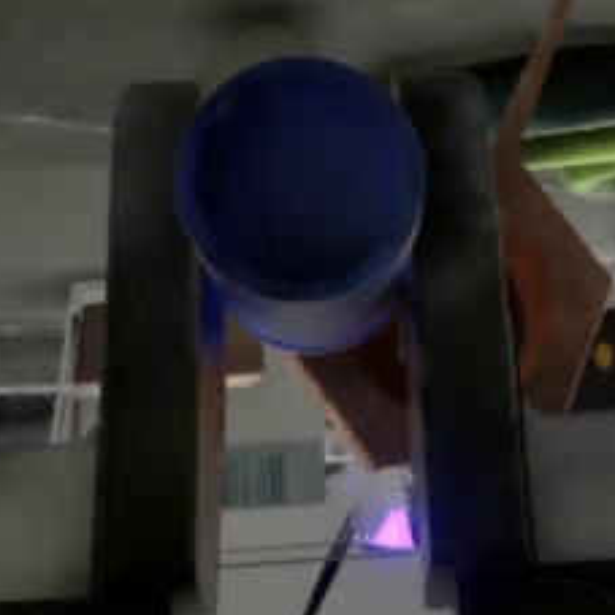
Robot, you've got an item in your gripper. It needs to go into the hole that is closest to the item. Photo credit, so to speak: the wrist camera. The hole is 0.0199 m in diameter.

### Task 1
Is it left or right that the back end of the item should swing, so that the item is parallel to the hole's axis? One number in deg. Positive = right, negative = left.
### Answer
1
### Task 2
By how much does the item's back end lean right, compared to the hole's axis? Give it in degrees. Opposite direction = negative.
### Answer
-1
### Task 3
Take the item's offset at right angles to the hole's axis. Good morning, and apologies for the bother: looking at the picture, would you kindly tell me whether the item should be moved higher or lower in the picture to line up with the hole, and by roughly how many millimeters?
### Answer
Lower, by 4.6 mm
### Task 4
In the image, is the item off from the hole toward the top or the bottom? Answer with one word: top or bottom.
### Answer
top
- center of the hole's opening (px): (445, 302)
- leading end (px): (312, 247)
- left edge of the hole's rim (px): (336, 301)
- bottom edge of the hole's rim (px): (446, 415)
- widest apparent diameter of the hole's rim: 221 px
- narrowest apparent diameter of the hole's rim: 214 px
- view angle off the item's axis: 8°
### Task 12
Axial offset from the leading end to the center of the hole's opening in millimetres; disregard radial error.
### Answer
Can't tell exactly when looking along the axis: probably 0 to 16 mm. A look from the side would settle it.
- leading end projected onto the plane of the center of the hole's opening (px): (312, 251)
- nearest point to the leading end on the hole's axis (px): (448, 299)
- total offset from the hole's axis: 13.1 mm
